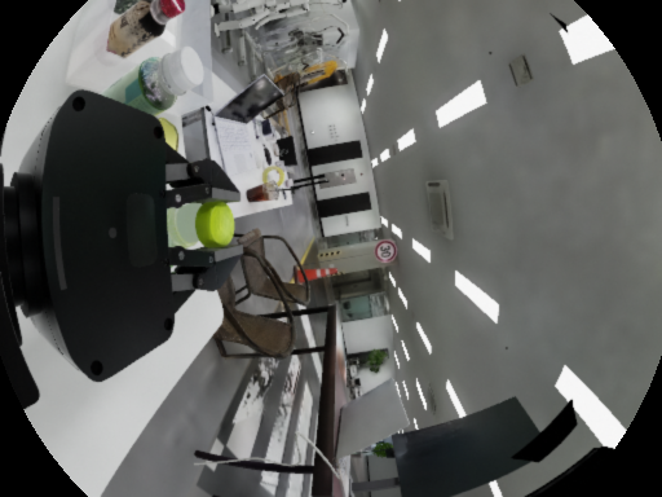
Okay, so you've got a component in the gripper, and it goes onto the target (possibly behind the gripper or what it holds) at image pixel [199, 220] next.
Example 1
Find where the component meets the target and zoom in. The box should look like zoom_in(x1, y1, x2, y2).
zoom_in(130, 160, 260, 290)
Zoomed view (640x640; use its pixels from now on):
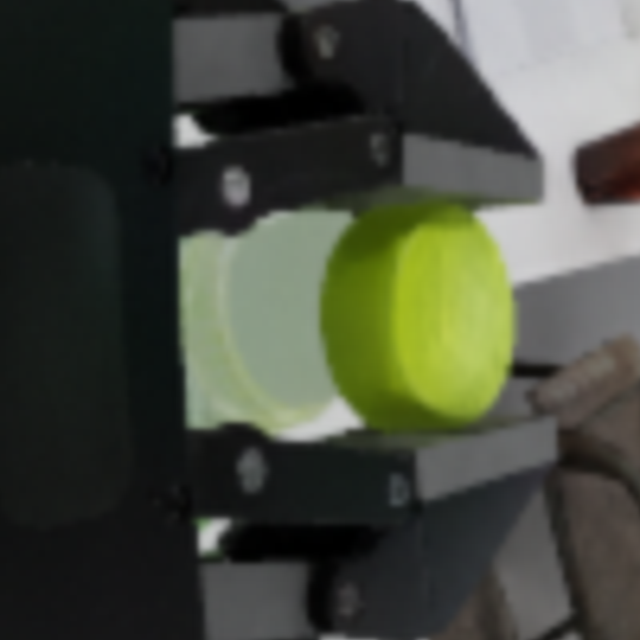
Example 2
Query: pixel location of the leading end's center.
[392, 319]
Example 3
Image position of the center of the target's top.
[342, 298]
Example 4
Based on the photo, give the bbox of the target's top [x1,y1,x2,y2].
[285, 202, 393, 394]
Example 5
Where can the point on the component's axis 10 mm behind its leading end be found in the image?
[450, 314]
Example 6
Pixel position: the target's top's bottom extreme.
[365, 393]
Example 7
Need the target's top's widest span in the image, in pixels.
196
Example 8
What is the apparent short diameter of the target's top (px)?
103
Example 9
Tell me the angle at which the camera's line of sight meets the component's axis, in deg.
52
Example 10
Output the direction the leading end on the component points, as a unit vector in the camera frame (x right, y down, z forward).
[-0.99, 0.02, 0.16]
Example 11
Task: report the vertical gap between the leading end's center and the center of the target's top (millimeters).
4
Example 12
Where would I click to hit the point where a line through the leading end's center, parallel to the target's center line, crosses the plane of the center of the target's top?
[367, 326]
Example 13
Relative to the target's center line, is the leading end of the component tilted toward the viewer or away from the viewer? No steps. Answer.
Away
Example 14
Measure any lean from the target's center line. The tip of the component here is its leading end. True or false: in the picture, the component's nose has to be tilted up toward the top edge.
False
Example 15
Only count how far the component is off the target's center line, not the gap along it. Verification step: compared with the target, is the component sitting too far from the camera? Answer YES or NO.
YES
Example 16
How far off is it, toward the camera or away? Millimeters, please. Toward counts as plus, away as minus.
-5 mm
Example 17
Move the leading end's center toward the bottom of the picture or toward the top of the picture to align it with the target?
Up
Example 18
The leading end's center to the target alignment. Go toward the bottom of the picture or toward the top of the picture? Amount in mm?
4 mm up
